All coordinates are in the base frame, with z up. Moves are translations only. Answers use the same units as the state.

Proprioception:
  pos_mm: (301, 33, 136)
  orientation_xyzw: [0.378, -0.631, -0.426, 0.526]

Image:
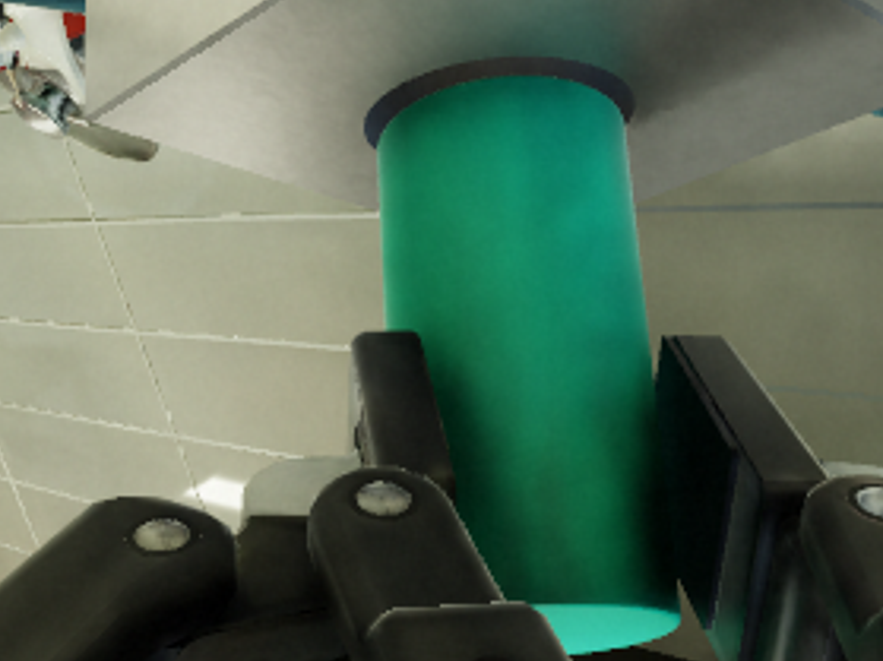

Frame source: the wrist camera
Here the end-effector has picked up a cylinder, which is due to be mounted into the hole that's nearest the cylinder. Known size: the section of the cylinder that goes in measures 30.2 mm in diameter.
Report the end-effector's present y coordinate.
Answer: 33
